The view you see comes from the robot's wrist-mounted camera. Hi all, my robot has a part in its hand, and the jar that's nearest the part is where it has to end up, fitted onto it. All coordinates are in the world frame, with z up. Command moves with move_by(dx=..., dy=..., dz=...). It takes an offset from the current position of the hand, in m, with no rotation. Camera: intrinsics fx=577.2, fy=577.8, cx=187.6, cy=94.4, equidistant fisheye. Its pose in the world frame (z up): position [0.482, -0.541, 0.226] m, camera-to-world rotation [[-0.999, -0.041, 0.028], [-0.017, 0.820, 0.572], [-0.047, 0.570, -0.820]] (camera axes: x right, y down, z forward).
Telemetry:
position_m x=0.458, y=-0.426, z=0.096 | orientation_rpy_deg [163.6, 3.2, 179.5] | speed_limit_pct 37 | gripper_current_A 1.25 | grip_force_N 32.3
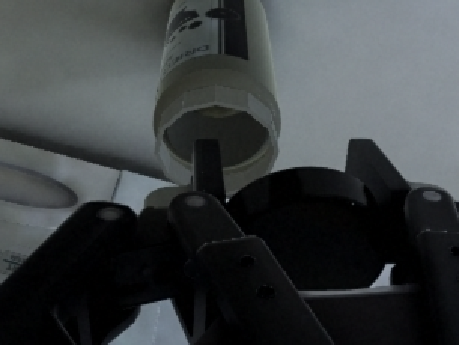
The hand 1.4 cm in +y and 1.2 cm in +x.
move_by(dx=0.012, dy=0.014, dz=0.000)
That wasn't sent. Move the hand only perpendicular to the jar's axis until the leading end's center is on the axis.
move_by(dx=0.021, dy=0.003, dz=0.000)
